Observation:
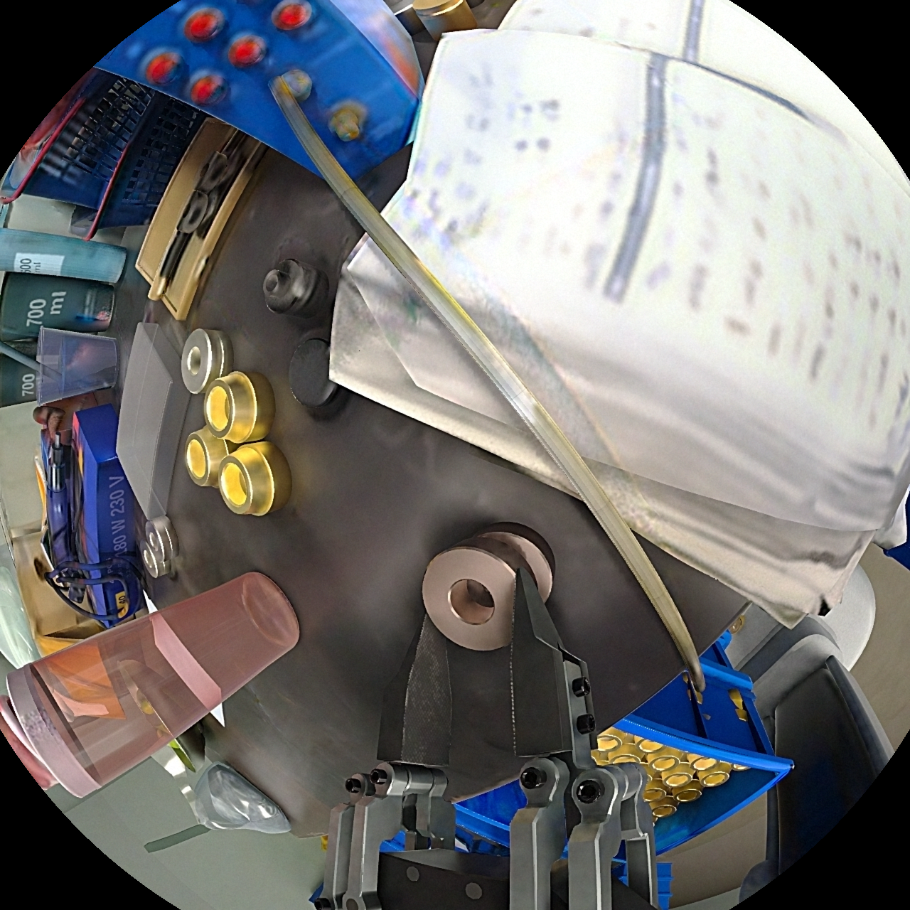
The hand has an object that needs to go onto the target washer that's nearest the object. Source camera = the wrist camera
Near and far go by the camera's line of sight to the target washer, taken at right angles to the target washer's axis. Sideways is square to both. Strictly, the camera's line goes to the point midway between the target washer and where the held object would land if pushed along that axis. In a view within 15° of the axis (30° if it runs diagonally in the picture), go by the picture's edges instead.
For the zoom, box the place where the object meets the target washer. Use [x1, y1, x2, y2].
[370, 500, 590, 720]
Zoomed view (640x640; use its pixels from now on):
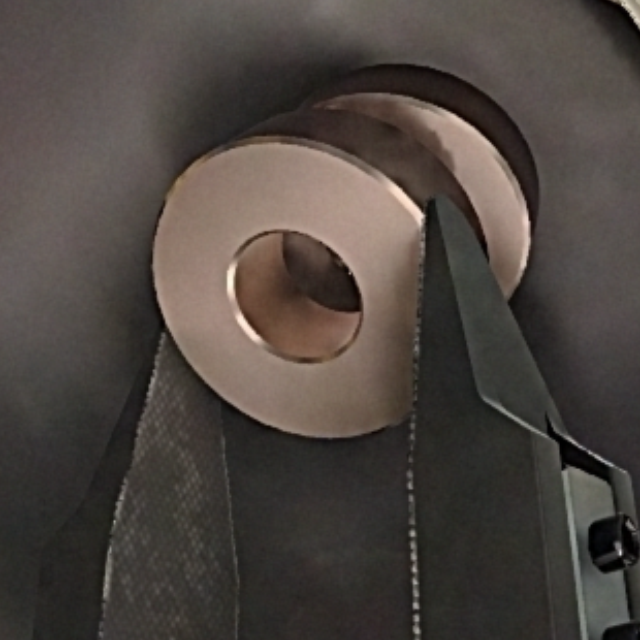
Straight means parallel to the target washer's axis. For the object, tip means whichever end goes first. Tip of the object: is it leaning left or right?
Right.
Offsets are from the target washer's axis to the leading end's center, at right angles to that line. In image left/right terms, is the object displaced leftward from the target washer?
Yes
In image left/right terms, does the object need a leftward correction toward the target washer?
No
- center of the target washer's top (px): (382, 231)
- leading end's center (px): (339, 255)
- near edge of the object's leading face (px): (410, 132)
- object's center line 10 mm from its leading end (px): (306, 286)
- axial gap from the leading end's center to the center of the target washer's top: 0.010 m
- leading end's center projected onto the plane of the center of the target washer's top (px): (361, 219)
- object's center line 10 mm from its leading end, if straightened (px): (315, 294)
